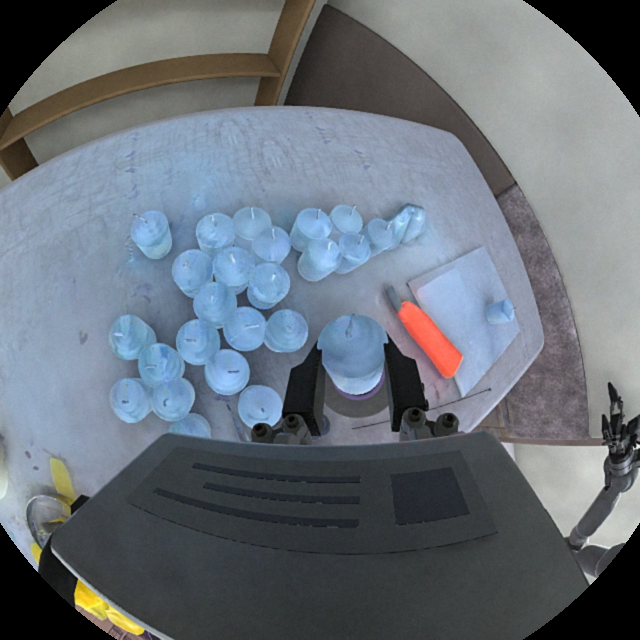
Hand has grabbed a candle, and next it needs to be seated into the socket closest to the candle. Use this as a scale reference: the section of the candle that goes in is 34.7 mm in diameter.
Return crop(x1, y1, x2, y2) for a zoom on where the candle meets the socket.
crop(290, 300, 420, 430)
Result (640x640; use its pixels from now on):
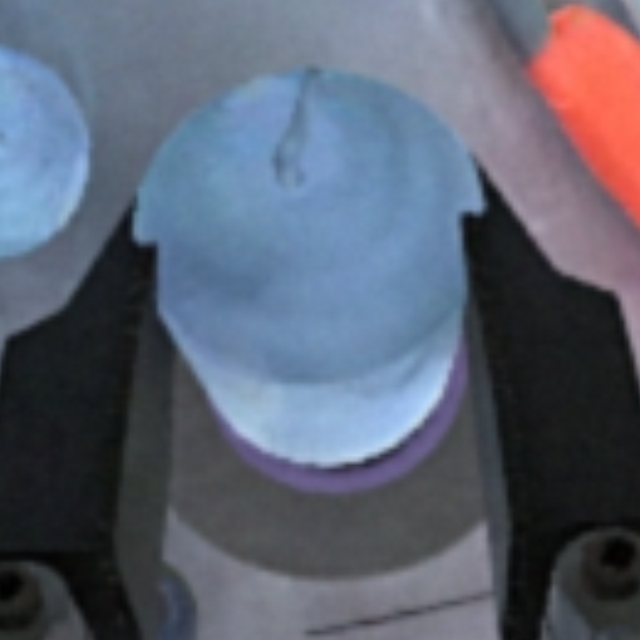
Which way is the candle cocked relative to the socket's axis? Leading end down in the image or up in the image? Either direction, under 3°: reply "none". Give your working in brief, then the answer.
Leading end at [327, 350]
50 mm back along its center line: [300, 169]
If it were straight, that would be at [302, 289]
The difference has a component of 122.5 px up in the image
At about 9.9 px/mm, that's 122.5 / 9.9 = 12.4 mm
Its tail end leans asin(12.4 / 50) = 14° that way, so its leading end points down in the image
So: down
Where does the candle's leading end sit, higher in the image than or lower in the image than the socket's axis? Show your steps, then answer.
Leading end at [327, 350], socket at [334, 360]
Gap along the axis ≈ 34.5 mm
Pushed straight in, it lands at [338, 376]
Its miss has a component of 15.7 px down in the image
Scale that way ≈ 6.14 px/mm
Offset = 15.7 / 6.14 = 2.6 mm
So: lower
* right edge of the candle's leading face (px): [450, 345]
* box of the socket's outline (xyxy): [224, 252, 445, 471]
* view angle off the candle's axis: 21°
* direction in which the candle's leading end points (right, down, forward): [0.18, 0.54, 0.83]
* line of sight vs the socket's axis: 7°
